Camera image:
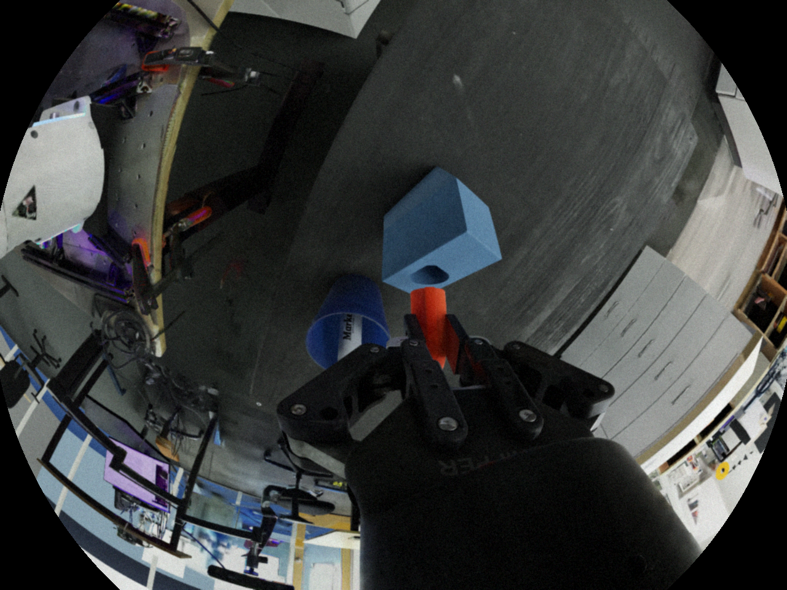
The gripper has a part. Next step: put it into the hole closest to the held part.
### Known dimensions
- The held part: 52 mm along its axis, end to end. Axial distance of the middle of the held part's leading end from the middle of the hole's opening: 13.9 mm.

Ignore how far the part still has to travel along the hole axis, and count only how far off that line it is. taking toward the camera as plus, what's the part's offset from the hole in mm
+4 mm

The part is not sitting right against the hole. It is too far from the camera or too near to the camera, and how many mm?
Too near to the camera, by 4 mm.

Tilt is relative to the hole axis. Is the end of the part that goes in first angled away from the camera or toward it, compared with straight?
toward

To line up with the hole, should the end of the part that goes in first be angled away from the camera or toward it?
away

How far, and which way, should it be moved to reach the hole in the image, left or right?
2 mm right

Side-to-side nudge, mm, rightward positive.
2 mm
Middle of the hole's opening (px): (429,276)
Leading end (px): (427,291)
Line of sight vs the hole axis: 59°
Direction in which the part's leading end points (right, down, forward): [-0.01, -0.93, 0.36]
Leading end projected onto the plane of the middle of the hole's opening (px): (426,273)
